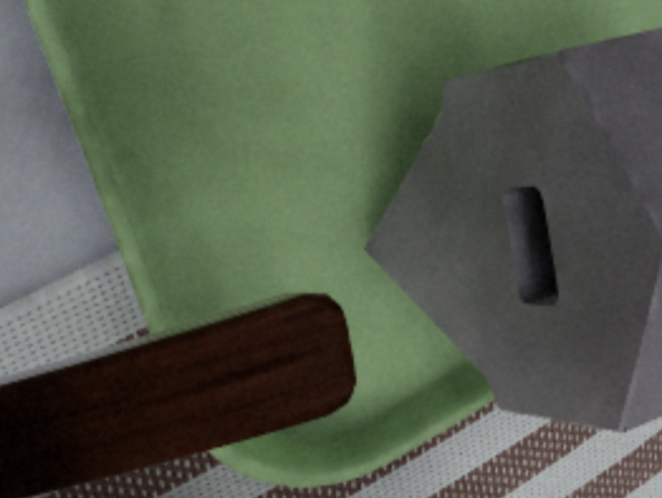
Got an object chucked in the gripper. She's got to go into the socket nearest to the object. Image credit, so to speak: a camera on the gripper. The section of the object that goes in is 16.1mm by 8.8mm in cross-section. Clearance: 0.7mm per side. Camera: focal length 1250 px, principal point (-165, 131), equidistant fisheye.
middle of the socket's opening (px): (530, 246)
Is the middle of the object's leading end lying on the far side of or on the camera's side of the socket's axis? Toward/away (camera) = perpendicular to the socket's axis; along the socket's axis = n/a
camera's side
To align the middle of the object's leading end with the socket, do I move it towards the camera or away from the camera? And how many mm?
away, 5.8 mm
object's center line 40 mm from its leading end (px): (50, 426)
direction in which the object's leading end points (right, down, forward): [0.97, -0.21, 0.10]
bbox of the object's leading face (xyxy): [316, 292, 363, 396]
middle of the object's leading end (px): (339, 343)
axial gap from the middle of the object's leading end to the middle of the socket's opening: 37.8 mm
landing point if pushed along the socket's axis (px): (562, 276)
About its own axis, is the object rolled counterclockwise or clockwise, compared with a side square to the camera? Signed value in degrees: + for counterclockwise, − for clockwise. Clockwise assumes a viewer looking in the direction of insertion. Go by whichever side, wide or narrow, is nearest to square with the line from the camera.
-12
